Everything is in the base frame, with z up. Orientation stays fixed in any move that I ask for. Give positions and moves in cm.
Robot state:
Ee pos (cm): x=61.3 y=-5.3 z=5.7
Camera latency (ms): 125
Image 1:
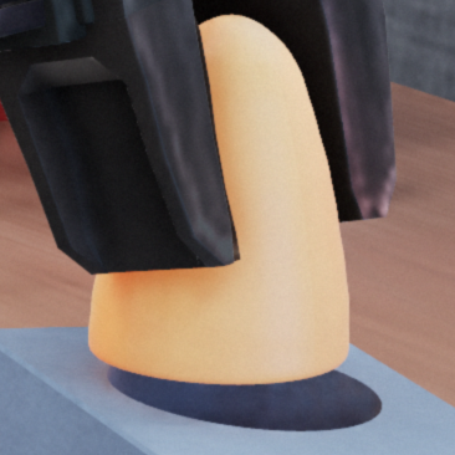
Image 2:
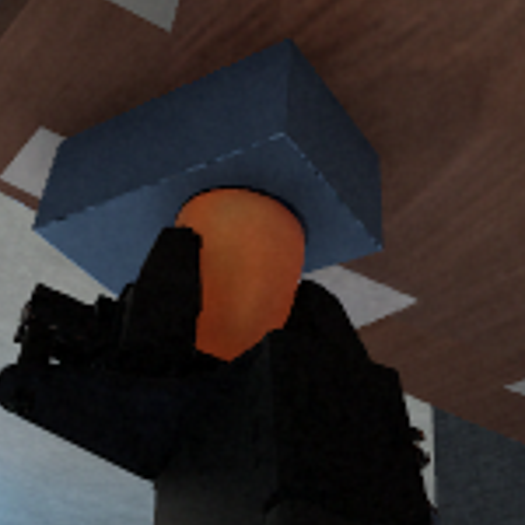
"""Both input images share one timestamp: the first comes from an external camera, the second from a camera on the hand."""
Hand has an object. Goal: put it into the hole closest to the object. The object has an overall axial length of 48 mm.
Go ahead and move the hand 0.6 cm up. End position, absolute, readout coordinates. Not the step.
x=61.3 y=-5.3 z=6.3

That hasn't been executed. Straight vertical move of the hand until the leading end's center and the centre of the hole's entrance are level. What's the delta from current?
x=0.0 y=0.0 z=-0.5
